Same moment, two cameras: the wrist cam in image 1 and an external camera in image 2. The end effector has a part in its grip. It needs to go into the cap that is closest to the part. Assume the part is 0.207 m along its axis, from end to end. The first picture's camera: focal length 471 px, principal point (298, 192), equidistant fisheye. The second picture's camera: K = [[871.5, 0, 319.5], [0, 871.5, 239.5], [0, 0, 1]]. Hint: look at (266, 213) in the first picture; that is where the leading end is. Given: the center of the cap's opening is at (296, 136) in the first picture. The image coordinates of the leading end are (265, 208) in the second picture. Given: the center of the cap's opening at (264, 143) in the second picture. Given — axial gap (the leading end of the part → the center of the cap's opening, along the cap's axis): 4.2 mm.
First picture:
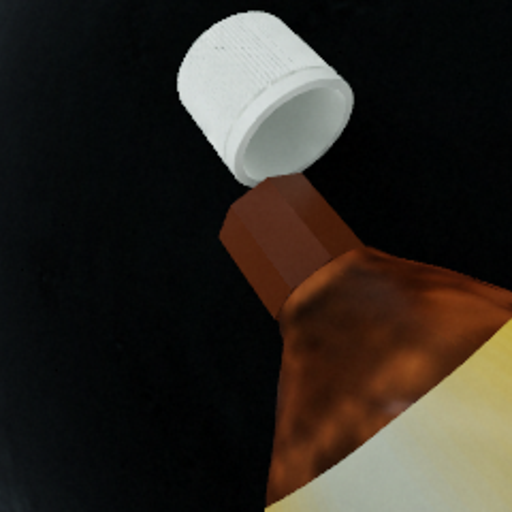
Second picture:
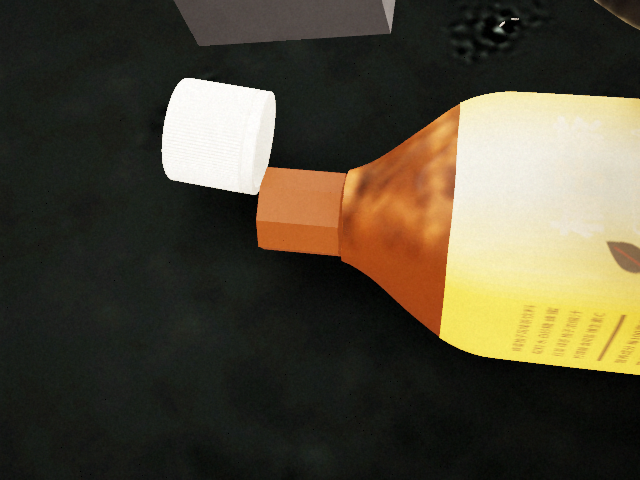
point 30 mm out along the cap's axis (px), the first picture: (393, 250)
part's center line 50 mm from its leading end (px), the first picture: (416, 403)
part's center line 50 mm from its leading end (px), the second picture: (448, 224)
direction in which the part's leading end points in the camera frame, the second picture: [-0.99, -0.09, 0.14]
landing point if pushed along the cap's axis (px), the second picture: (250, 206)
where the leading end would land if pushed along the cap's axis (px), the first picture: (256, 198)

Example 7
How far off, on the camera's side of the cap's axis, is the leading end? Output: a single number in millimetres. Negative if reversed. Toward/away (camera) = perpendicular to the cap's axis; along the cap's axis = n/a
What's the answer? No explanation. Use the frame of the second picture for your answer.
4

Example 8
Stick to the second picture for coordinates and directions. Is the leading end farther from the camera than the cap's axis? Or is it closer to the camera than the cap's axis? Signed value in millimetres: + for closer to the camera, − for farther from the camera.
4

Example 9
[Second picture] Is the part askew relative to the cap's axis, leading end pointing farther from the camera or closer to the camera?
farther

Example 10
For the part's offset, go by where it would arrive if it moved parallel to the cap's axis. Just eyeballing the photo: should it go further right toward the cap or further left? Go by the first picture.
It should go further right.

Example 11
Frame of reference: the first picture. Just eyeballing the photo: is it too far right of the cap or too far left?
It's too far left.
